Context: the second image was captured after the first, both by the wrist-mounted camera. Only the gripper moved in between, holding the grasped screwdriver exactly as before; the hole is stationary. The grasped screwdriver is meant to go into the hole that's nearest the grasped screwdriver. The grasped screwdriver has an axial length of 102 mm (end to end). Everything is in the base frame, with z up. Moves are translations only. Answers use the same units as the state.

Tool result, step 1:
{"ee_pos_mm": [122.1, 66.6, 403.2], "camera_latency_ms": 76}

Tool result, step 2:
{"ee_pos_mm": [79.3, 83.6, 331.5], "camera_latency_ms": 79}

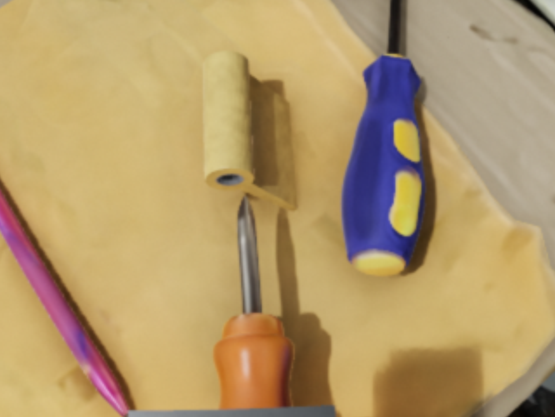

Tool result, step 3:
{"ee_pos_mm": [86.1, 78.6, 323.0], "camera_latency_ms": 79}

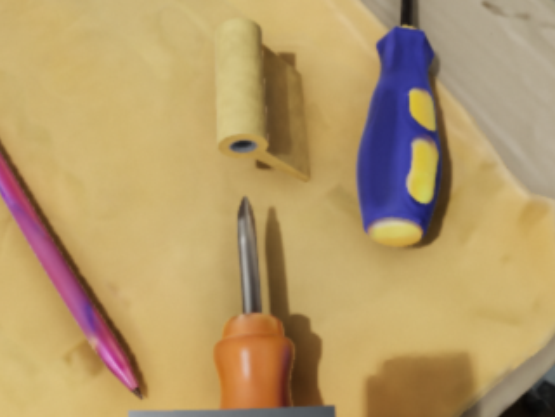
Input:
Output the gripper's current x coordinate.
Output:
86.1 mm
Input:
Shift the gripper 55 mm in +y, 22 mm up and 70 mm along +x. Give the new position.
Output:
[156.1, 133.6, 345.0]
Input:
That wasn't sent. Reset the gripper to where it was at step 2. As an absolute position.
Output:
[79.3, 83.6, 331.5]
